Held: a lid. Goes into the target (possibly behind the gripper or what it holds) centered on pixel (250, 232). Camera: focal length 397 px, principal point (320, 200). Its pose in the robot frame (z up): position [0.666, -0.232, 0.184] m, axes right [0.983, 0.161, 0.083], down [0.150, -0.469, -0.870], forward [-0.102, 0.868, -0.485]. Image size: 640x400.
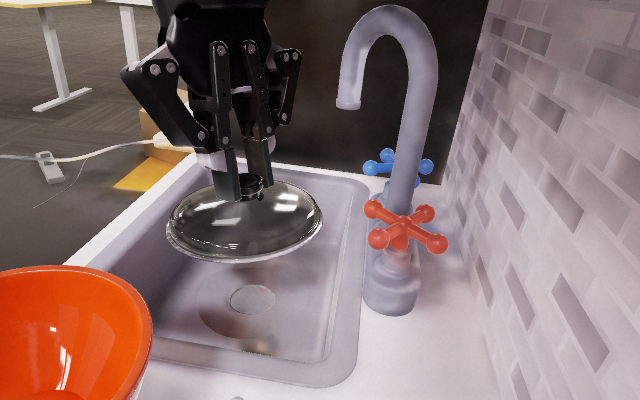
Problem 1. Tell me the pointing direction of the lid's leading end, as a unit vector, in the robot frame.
[0.09, -0.05, -0.99]

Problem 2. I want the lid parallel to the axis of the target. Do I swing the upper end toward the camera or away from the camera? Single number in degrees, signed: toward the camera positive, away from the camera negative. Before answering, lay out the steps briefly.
Leading end at (247, 221)
30 mm back along its center line: (244, 186)
If it were straight, that would be at (246, 187)
The difference has a component of 1.4 px away from the camera
At about 0.61 px/mm, that's 1.4 / 0.61 = 2.3 mm
Its upper end leans asin(2.3 / 30) = 4° that way, so its leading end points toward the camera
Answer: 4

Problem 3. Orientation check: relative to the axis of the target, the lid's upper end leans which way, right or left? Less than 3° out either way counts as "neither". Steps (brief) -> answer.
Leading end at (247, 221)
30 mm back along its center line: (244, 186)
If it were straight, that would be at (246, 187)
The difference has a component of 2.8 px left
At about 1.34 px/mm, that's 2.8 / 1.34 = 2.1 mm
Its upper end leans asin(2.1 / 30) = 4° that way, so its leading end points right
Answer: left

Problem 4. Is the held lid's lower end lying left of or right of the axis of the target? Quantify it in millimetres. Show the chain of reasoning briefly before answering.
Leading end at (247, 221), target at (250, 232)
Gap along the axis ≈ 10.4 mm
Pushed straight in, it lands at (247, 231)
Its miss has a component of 3.5 px left
Scale that way ≈ 1.26 px/mm
Offset = 3.5 / 1.26 = 2.8 mm
Answer: left, 2.8 mm

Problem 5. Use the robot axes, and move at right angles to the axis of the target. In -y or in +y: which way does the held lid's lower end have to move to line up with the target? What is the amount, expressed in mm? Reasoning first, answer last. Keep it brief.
Move right ≈ 2.8 mm, along [0.95, 0.31, 0.00]
Move away from the camera ≈ -1.3 mm, along [-0.31, 0.95, 0.00]
y: 2.8 × 0.31 + -1.3 × 0.95 = -0.4 mm
Answer: -y, 0.4 mm

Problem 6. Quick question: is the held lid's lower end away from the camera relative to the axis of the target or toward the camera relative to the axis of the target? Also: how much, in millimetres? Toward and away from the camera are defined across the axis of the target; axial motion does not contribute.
away, 1.3 mm

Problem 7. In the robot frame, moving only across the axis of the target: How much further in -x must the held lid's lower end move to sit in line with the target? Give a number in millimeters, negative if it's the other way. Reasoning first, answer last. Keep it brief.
Move right ≈ 2.8 mm, along [0.95, 0.31, 0.00]
Move away from the camera ≈ -1.3 mm, along [-0.31, 0.95, 0.00]
x: 2.8 × 0.95 + -1.3 × -0.31 = 3.1 mm
Answer: -3.1

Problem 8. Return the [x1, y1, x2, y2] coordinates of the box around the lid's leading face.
[166, 190, 322, 265]

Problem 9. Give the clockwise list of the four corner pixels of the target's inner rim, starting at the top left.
(209, 164), (356, 185), (331, 367), (59, 318)

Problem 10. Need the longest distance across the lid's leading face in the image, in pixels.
157 px

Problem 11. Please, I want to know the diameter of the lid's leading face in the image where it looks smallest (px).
74 px

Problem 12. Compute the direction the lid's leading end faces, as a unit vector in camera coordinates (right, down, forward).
[0.00, 0.90, 0.43]

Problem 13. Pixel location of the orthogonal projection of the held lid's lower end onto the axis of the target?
(250, 221)
